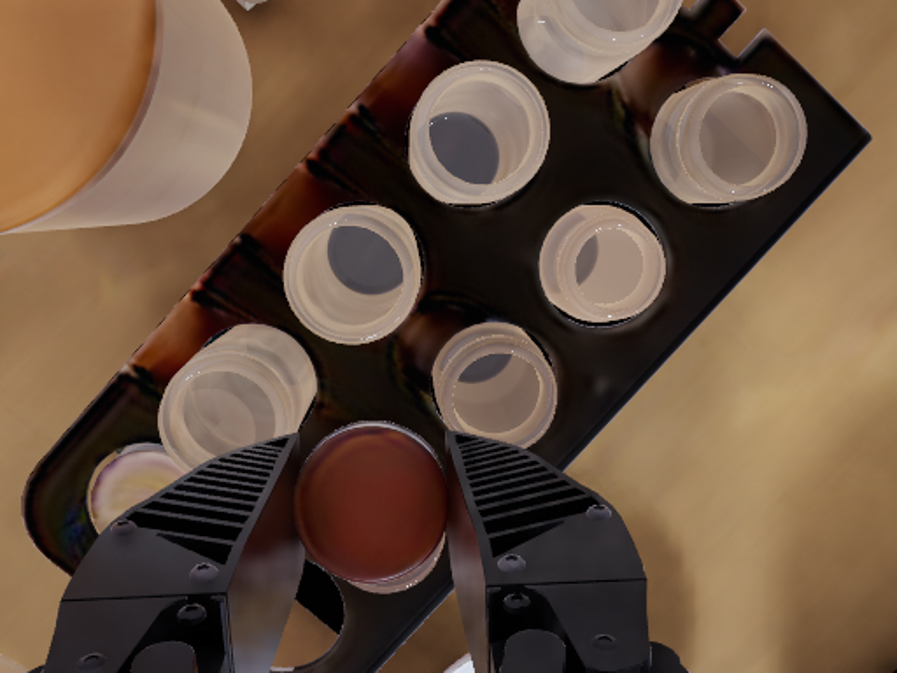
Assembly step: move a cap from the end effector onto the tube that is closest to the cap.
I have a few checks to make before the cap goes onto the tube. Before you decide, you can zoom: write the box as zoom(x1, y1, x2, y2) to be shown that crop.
zoom(110, 230, 550, 670)
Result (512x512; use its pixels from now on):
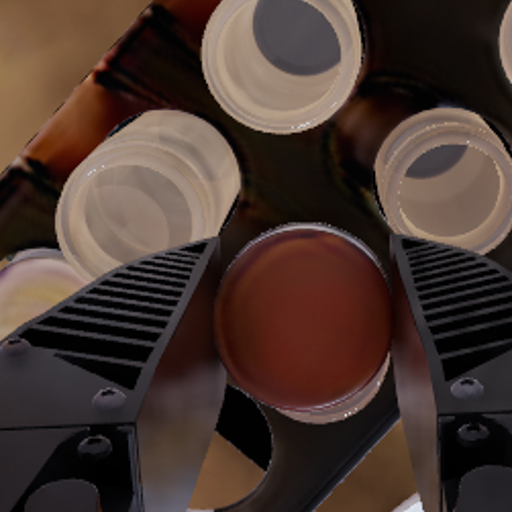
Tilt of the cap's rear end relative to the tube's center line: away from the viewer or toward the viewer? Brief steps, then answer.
If it were straight, the cap would be seen about 18° from end-on
It's seen about 6° from end-on
Its rear end leans 18 - 6 = 12° toward the viewer, so its leading end points away from the viewer
So: Toward
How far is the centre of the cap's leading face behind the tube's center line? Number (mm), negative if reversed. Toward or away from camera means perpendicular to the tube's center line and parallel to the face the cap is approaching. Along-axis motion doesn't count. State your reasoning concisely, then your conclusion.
Leading end at (305, 310), tube at (318, 360)
Gap along the axis ≈ 13.6 mm
Pushed straight on, it lands at (308, 288)
Its miss has a component of 71.1 px toward the viewer
Scale that way ≈ 5.12 px/mm
Offset = 71.1 / 5.12 = 13.9 mm
So: -13.9
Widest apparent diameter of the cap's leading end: 179 px
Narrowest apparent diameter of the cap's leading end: 175 px
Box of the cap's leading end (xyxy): [217, 222, 393, 399]
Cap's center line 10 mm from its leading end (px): (304, 317)
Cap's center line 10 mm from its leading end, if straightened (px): (303, 329)
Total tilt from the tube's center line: 11°
